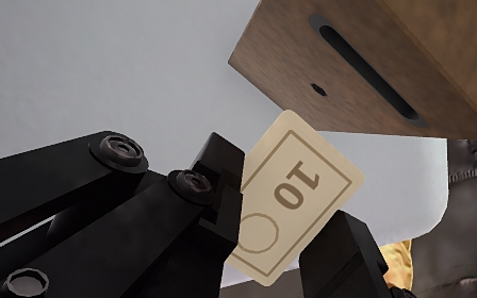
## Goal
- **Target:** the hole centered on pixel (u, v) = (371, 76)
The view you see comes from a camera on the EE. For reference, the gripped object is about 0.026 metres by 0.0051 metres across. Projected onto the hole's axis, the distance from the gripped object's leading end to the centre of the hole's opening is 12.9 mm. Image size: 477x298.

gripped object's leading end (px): (329, 143)
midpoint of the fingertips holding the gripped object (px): (273, 203)
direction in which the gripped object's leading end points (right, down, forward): [0.64, -0.75, -0.16]
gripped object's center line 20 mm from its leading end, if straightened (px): (277, 212)
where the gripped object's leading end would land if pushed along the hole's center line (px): (363, 98)
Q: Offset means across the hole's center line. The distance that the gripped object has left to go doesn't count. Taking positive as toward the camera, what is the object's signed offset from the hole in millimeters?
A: -12.1 mm
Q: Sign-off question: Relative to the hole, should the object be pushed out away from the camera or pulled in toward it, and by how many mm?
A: In toward the camera, 12.1 mm
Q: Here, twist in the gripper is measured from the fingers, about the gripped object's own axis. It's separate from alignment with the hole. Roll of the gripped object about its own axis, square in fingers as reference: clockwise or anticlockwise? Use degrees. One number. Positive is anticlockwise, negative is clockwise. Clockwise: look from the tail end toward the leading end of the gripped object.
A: -1
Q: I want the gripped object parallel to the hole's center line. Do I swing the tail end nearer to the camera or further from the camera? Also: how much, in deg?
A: nearer, 8°
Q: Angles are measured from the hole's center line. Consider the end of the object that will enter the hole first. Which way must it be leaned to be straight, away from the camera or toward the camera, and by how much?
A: Away from the camera, 8°
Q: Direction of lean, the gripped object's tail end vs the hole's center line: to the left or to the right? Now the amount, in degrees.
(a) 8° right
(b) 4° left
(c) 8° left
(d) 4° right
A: b
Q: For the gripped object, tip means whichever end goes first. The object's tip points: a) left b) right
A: b
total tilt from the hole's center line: 9°
